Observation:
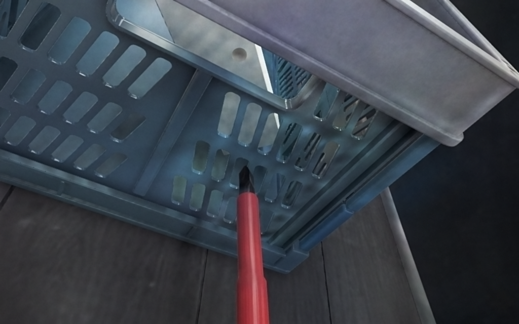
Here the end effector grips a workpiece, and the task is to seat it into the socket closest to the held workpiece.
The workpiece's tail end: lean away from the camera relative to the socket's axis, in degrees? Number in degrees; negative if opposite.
0.4
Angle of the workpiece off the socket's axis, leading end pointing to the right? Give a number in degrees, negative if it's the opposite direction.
0.8
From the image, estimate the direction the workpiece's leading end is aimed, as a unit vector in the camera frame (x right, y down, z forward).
[-0.06, -0.72, 0.69]
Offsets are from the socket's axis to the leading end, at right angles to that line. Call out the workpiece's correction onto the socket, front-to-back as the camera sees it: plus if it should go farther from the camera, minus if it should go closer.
+2.2 mm
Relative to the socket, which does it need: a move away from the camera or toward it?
away
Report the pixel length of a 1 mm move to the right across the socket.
1.9
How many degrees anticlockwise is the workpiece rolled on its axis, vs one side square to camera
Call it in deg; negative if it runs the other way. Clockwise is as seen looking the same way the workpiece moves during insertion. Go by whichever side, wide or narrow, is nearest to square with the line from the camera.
20.7
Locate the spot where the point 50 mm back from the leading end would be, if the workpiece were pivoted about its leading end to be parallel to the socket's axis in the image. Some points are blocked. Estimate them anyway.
(253, 293)
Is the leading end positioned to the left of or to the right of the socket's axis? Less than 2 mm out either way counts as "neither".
neither
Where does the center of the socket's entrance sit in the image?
(239, 54)
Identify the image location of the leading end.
(245, 166)
